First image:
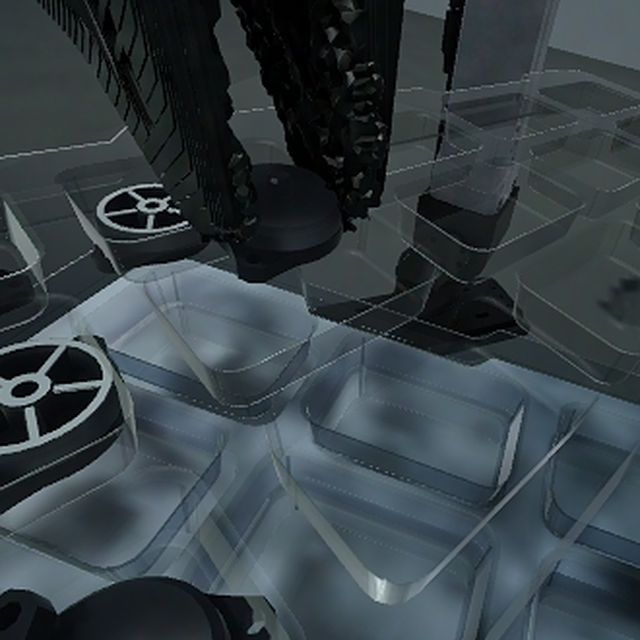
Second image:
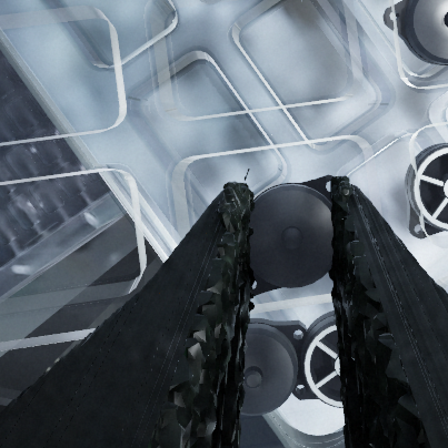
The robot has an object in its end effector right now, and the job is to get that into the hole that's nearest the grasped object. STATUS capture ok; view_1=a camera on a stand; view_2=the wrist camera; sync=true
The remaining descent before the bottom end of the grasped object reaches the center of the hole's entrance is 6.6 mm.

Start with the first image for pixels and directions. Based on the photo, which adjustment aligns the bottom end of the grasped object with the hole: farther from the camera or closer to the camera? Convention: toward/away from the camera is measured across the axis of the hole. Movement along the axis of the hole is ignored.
closer
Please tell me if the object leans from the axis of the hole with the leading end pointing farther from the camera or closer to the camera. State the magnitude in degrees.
farther, 4 degrees
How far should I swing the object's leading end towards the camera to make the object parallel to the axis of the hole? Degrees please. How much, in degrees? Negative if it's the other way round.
4
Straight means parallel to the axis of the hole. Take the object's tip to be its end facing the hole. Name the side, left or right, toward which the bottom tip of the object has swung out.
left
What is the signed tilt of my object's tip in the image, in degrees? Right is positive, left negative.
-2°
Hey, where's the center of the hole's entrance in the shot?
x=304, y=268
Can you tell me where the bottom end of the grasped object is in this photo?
x=279, y=225
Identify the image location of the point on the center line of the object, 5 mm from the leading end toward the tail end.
x=279, y=198
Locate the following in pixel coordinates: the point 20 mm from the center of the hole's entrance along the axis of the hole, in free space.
x=303, y=151
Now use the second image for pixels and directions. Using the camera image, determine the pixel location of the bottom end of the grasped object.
x=291, y=233
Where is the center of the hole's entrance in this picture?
x=278, y=209
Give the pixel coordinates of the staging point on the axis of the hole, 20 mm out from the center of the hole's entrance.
x=278, y=227
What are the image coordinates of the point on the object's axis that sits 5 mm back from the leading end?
x=291, y=236
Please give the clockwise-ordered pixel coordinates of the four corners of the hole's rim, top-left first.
x=165, y=158, x=372, y=130, x=390, y=260, x=183, y=290
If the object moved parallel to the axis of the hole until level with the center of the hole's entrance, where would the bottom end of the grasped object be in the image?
x=290, y=226
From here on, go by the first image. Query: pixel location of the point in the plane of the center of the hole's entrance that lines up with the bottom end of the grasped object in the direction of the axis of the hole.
x=280, y=260
